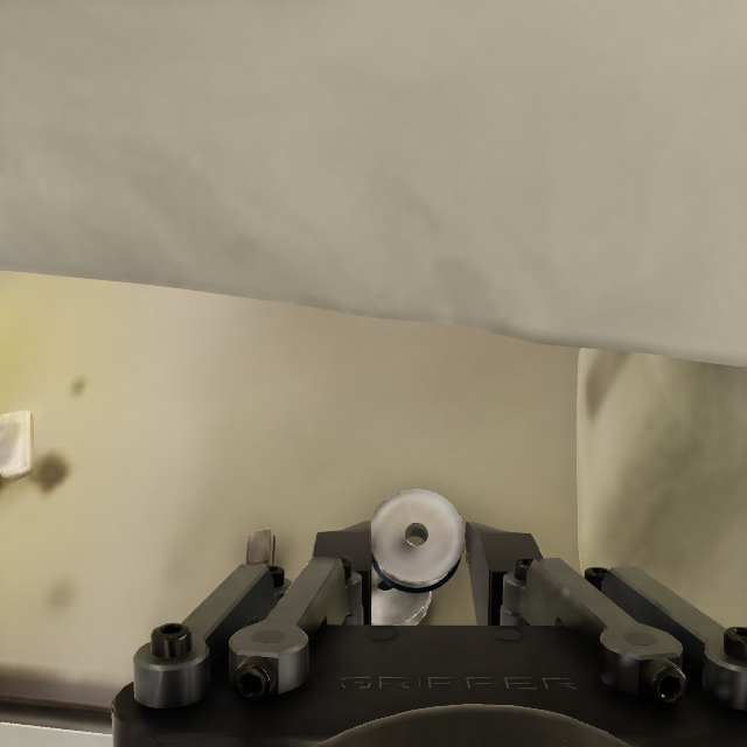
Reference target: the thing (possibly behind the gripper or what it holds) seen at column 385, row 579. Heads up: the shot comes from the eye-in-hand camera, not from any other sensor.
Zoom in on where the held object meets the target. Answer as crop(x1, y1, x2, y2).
crop(320, 400, 580, 660)
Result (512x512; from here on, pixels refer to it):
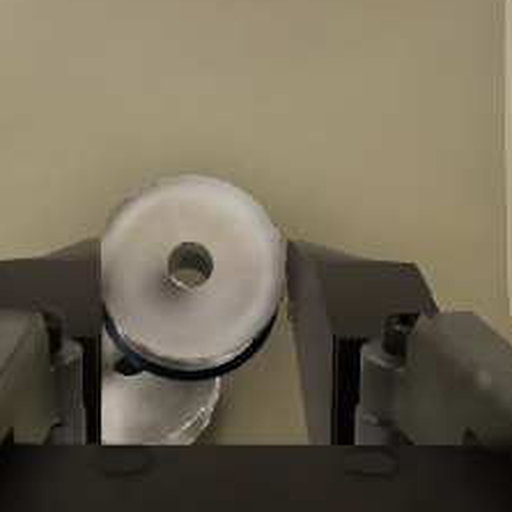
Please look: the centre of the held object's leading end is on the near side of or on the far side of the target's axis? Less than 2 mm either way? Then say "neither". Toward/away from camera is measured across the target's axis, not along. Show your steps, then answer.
Bottom at [187, 290], target at [129, 353]
Gap along the axis ≈ 6.3 mm
Pushed straight on, it lands at [187, 306]
Its miss has a component of 42.8 px to the far side
Scale that way ≈ 6.9 px/mm
Offset = 42.8 / 6.9 = 6.2 mm
So: far side
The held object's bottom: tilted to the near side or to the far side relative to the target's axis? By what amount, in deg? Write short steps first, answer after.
If it were straight, the held object would be seen about 20° from end-on
It's seen about 19° from end-on
Its top leans 20 - 19 = 1° to the near side, so its bottom points to the far side
So: 1 degree to the far side
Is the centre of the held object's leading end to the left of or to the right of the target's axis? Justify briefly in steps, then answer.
Bottom at [187, 290], target at [129, 353]
Gap along the axis ≈ 6.3 mm
Pushed straight on, it lands at [187, 306]
Its miss has a component of 61.9 px right
Scale that way ≈ 7.07 px/mm
Offset = 61.9 / 7.07 = 8.8 mm
So: right
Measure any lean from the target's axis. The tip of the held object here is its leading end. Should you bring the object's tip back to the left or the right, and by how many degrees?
The right, 3°
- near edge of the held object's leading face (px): [194, 382]
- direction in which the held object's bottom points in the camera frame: [0.00, 0.50, 0.86]
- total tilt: 3 degrees
